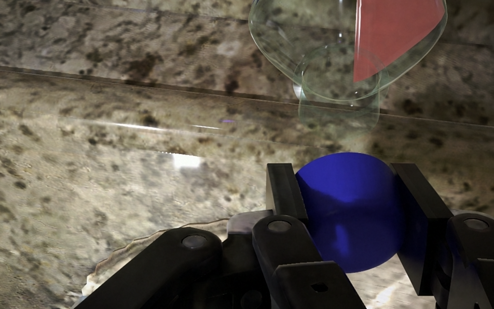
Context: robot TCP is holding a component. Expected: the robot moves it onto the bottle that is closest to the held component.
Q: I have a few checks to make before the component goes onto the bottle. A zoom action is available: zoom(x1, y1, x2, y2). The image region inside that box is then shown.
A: zoom(194, 9, 494, 309)
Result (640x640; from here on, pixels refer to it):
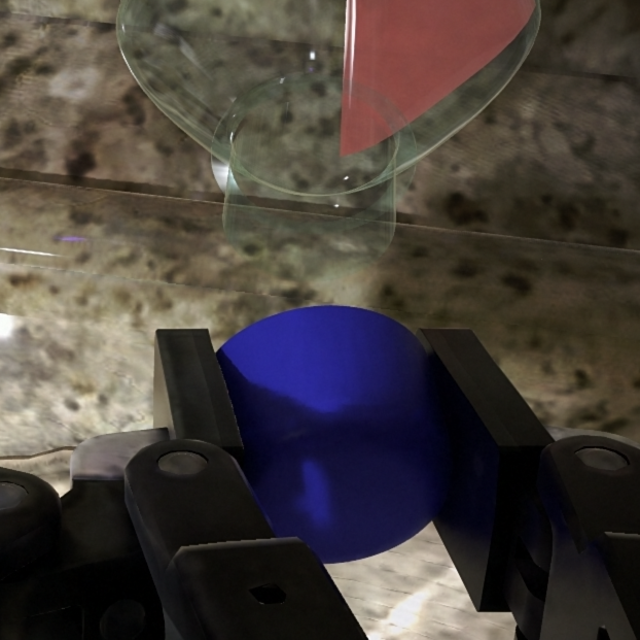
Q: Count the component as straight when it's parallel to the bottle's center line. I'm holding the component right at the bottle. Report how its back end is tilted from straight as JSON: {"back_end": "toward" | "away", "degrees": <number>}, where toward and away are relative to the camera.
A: {"back_end": "toward", "degrees": 4.4}
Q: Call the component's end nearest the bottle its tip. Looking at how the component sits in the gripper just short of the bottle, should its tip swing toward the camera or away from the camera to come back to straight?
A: Its tip should swing 4.4° toward the camera.
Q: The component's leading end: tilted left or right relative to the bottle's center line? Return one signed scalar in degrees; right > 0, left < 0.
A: -10.4
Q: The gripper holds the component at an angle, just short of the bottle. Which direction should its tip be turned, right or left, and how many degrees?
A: Right, 10.4 degrees
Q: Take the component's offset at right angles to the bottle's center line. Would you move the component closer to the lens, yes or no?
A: Yes
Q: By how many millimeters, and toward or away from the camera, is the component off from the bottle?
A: 3.2 mm away from the camera.
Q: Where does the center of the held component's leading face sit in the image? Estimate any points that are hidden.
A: (313, 387)
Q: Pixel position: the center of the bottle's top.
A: (308, 223)
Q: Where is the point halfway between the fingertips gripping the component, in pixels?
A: (306, 392)
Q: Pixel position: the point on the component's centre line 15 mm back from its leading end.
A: (330, 474)
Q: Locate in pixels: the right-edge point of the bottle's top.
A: (396, 227)
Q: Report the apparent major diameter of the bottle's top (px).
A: 175
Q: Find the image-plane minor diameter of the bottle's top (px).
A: 124
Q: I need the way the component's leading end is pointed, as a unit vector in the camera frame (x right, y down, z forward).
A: [-0.03, -0.69, 0.72]
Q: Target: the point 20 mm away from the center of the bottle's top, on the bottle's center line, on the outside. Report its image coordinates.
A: (301, 324)
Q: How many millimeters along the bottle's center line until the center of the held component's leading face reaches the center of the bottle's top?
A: 28.2 mm
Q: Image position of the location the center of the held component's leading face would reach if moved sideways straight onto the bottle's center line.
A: (298, 370)
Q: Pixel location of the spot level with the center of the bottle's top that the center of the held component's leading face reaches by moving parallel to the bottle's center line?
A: (321, 239)
